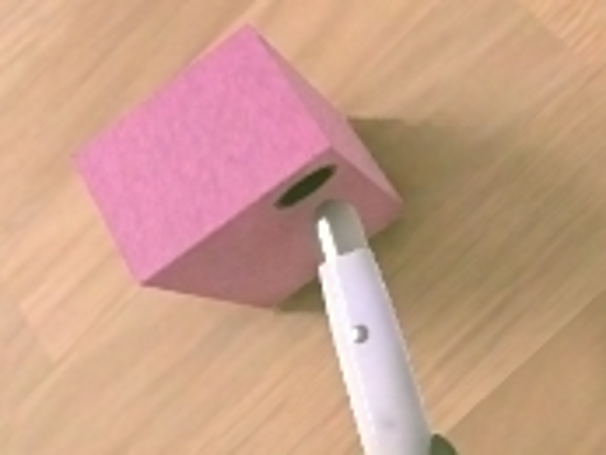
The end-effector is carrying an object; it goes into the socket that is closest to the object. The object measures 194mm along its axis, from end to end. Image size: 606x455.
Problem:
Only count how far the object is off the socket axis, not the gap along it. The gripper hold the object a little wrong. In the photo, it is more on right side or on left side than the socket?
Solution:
Right side
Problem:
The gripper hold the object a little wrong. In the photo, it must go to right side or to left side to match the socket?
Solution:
Left side
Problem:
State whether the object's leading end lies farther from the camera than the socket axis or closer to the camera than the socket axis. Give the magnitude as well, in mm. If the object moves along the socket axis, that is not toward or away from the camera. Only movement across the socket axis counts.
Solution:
Hard to tell from this view: somewhere between 6.0 mm closer and 4.0 mm farther. A closer look or another angle would help.
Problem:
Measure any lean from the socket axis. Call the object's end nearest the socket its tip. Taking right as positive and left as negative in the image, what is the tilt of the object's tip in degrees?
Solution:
15.5°
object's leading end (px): [327, 200]
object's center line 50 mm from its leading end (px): [389, 409]
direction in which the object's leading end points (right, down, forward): [-0.27, -0.87, 0.41]
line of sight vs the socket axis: 69.5°
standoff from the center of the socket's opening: 5.0 mm
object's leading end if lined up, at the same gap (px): [316, 203]
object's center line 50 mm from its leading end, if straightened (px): [446, 382]
